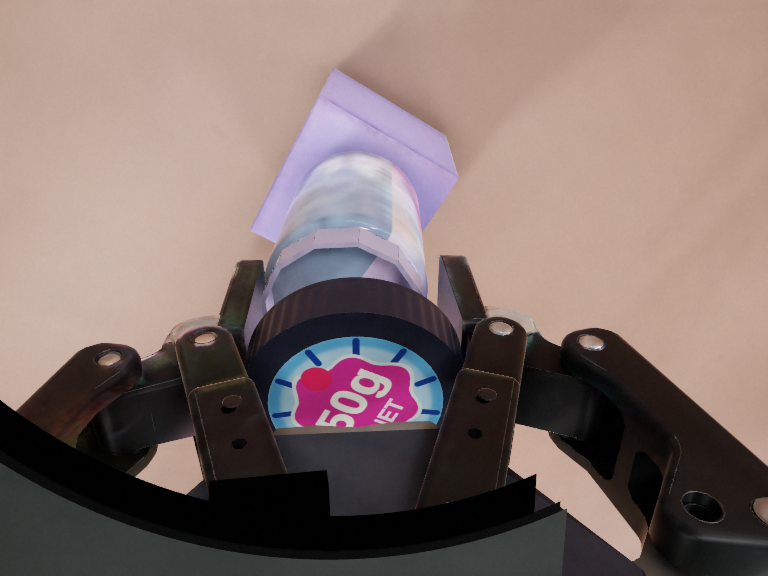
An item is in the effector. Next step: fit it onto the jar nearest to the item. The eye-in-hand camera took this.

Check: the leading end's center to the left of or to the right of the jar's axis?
Right

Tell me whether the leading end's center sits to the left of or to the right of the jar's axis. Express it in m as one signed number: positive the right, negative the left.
0.0045

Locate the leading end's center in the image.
[355, 366]

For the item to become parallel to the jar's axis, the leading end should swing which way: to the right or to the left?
Right

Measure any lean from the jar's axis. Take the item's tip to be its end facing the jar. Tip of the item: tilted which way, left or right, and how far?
3.6° to the left

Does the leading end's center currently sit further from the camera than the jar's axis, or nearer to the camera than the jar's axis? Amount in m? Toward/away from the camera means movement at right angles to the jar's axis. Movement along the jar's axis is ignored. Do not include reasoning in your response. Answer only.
Nearer, 0.0007 m

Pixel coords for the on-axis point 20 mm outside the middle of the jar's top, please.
[337, 357]

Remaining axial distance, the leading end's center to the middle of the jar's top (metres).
0.0237 m

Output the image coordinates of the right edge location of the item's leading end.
[459, 372]

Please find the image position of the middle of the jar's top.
[343, 315]

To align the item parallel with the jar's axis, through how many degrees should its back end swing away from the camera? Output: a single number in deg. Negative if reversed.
-3.9

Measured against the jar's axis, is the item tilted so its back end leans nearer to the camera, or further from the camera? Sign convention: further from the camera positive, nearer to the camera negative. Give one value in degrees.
3.9

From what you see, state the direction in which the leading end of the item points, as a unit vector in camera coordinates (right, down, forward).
[-0.04, -0.55, 0.83]

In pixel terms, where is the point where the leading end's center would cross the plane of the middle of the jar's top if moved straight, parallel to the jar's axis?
[359, 315]

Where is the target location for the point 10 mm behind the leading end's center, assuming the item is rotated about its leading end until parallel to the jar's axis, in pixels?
[352, 392]
